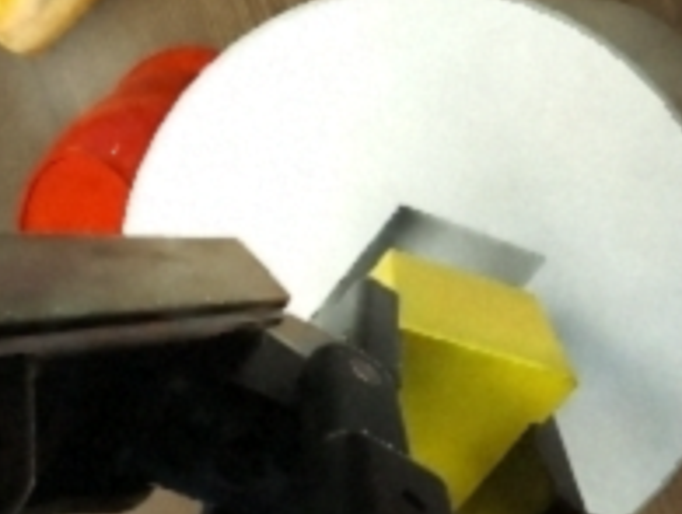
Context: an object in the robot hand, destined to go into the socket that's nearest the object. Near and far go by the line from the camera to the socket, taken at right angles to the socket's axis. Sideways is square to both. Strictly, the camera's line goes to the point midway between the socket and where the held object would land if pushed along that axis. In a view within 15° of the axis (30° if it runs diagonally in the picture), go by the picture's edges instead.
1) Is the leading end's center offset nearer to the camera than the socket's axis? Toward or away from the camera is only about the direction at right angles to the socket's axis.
no
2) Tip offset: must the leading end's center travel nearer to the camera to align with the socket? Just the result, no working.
yes
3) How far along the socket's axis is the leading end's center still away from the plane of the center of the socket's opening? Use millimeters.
Can't tell exactly from nearly end-on: probably 4 to 25 mm. A side view would help.
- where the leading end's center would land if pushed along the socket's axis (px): (408, 330)
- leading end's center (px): (397, 351)
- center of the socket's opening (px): (409, 309)
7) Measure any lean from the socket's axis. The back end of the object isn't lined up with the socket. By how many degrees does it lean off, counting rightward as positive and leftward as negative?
+12°
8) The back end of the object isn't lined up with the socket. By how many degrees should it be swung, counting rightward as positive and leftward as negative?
-12°
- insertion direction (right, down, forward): [0.19, -0.25, 0.95]
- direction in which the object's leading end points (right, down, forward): [0.03, -0.37, 0.93]
